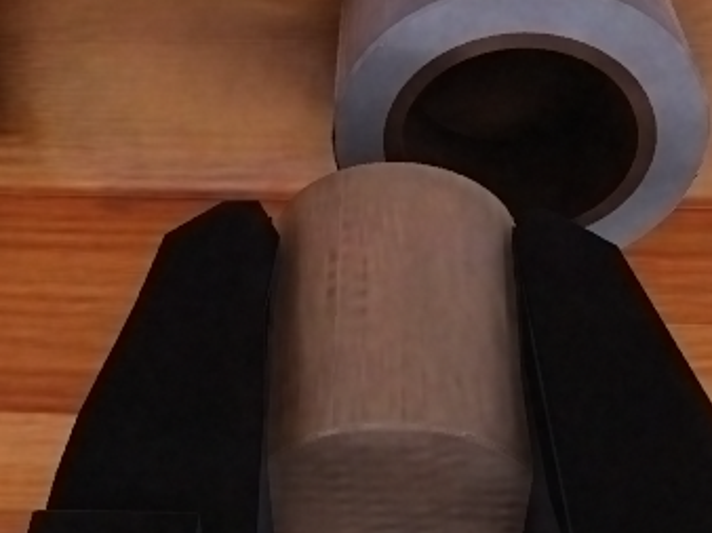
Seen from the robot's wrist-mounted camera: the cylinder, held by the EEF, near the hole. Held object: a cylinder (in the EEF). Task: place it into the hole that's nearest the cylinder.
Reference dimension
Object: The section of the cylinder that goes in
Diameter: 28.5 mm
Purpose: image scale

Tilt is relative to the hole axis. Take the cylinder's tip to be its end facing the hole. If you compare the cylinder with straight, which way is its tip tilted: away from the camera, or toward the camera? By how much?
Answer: Toward the camera, 5 degrees
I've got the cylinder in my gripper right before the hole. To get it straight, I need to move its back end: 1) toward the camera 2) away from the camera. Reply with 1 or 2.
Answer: 1
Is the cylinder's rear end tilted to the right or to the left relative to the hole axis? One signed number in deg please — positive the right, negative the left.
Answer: 0
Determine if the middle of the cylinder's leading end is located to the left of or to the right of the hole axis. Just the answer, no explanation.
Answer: left
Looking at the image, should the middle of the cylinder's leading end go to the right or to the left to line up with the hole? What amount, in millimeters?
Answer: right, 15.8 mm
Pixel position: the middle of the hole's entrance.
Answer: (518, 144)
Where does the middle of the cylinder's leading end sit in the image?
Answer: (394, 242)
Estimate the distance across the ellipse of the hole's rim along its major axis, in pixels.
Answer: 237 px
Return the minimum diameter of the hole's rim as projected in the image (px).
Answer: 181 px
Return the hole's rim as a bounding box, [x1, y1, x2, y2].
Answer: [401, 48, 638, 229]
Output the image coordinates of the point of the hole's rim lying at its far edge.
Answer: (521, 229)
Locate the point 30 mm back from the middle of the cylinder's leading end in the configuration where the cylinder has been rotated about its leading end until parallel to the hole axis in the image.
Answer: (395, 484)
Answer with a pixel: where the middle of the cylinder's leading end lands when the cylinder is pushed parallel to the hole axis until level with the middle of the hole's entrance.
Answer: (394, 143)
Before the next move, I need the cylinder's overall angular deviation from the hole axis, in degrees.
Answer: 5°
